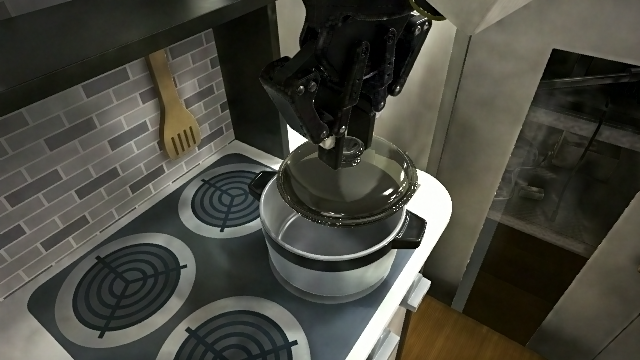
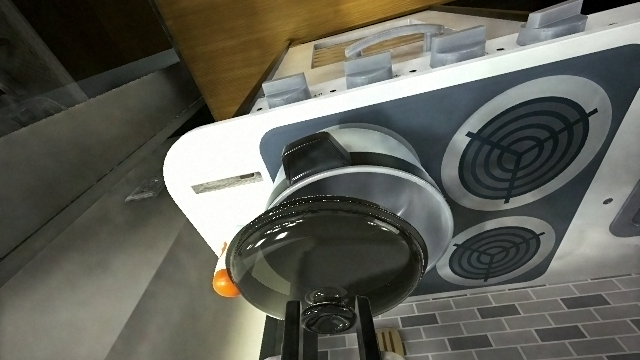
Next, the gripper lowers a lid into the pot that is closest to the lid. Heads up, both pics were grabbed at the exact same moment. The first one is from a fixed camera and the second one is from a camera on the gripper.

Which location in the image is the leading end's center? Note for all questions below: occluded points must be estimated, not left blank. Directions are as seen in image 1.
(346, 181)
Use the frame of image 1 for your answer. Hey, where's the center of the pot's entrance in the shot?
(332, 199)
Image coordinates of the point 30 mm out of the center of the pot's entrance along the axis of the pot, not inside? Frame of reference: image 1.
(331, 172)
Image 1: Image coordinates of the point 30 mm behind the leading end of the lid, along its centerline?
(345, 153)
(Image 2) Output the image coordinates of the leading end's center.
(326, 259)
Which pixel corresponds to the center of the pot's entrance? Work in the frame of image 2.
(354, 246)
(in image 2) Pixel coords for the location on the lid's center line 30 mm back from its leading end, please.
(328, 307)
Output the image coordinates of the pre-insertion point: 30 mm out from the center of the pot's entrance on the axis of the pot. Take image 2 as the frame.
(361, 290)
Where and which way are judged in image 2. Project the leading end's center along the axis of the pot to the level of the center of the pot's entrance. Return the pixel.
(325, 249)
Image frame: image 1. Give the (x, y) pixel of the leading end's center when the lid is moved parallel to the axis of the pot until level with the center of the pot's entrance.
(346, 188)
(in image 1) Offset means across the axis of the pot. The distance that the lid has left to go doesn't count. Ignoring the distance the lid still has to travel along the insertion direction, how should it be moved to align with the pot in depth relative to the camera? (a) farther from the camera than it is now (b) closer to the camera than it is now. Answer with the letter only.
b
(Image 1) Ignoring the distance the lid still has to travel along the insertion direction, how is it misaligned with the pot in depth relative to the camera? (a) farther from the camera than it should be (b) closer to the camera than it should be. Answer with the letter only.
a
